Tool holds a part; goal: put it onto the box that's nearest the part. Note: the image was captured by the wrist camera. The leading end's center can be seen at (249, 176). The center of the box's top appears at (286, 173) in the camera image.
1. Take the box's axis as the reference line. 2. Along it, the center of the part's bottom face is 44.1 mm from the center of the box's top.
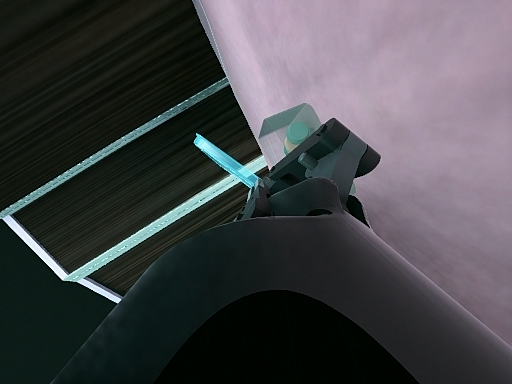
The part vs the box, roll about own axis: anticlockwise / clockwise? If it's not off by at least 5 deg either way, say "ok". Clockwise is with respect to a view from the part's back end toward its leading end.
Anticlockwise
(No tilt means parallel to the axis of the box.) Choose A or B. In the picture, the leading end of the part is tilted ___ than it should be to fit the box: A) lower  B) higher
B
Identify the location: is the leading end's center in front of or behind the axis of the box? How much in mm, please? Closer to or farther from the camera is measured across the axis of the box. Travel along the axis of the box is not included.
Hard to tell from this view: somewhere between 6 mm in front and 17 mm behind. I'd look again from closer, or from another side.
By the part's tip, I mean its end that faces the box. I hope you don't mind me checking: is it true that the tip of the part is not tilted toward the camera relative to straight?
Yes
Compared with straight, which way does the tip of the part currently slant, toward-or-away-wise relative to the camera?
Away from the camera
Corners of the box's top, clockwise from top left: (265, 112), (331, 225), (298, 207), (257, 139)
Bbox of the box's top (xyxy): [257, 112, 331, 225]
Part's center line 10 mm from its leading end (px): (245, 182)
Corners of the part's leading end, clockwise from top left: (190, 128), (302, 209), (285, 205), (219, 157)
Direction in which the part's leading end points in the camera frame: [0.59, -0.81, 0.03]
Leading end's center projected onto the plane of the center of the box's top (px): (276, 159)
